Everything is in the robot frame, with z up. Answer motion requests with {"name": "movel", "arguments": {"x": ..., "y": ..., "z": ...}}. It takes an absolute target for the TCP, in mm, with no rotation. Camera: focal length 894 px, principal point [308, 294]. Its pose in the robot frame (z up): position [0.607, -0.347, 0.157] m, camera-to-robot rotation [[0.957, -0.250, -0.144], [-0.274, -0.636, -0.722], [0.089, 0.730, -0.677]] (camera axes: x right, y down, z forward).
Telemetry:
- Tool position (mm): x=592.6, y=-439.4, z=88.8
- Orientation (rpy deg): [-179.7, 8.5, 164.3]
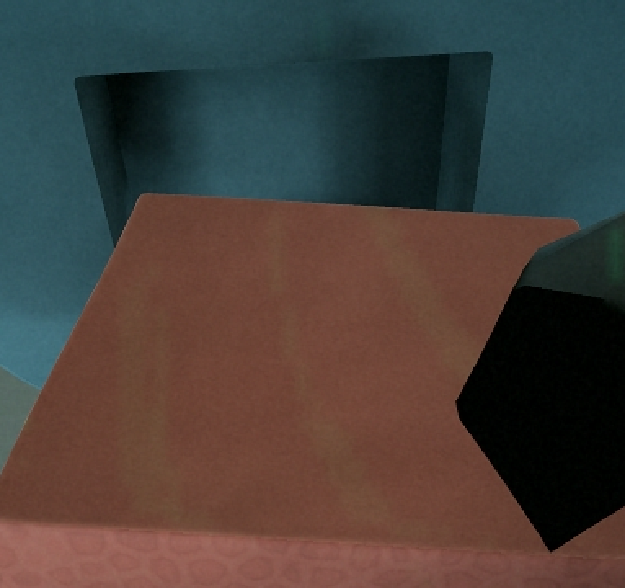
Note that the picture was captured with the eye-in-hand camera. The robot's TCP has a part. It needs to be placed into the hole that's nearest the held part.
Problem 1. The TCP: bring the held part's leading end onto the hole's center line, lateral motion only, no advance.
{"name": "movel", "arguments": {"x": 588.8, "y": -430.4, "z": 88.8}}
